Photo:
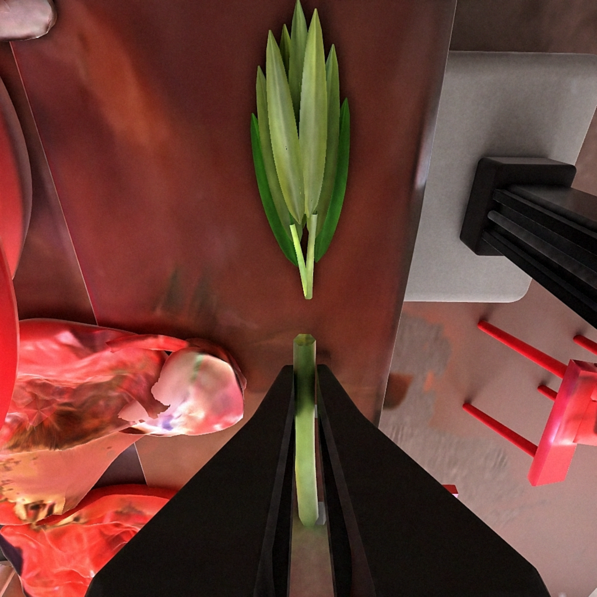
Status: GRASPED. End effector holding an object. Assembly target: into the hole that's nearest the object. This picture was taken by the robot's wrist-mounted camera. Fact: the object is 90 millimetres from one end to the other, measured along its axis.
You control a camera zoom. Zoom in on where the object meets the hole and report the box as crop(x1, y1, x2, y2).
crop(250, 450, 350, 550)
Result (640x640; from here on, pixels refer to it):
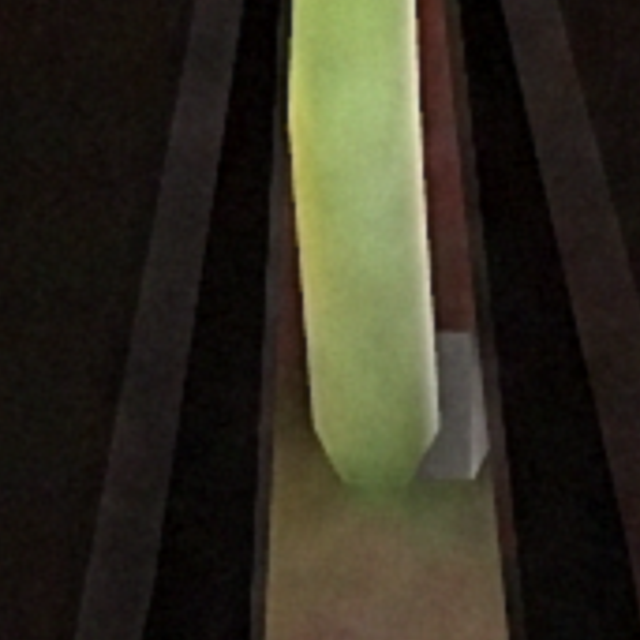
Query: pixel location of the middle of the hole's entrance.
(426, 403)
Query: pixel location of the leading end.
(376, 428)
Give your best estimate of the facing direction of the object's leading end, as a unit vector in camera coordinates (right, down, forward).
[0.03, 0.86, 0.51]
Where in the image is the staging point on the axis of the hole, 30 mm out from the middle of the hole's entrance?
(421, 106)
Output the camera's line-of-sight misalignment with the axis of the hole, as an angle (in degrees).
29
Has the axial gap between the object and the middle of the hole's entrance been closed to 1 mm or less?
yes
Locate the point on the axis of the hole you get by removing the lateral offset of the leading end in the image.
(426, 401)
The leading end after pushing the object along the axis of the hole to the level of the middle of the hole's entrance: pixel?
(376, 429)
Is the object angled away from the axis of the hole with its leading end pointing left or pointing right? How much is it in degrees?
0 deg
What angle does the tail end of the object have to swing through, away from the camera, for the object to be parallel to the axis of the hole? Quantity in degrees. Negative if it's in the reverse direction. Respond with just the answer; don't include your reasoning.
1
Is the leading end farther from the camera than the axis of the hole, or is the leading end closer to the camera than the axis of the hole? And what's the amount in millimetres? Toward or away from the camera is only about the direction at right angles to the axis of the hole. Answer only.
1.6 mm closer
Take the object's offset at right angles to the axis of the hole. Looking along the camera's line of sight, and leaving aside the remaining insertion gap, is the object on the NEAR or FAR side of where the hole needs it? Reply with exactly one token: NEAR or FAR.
NEAR
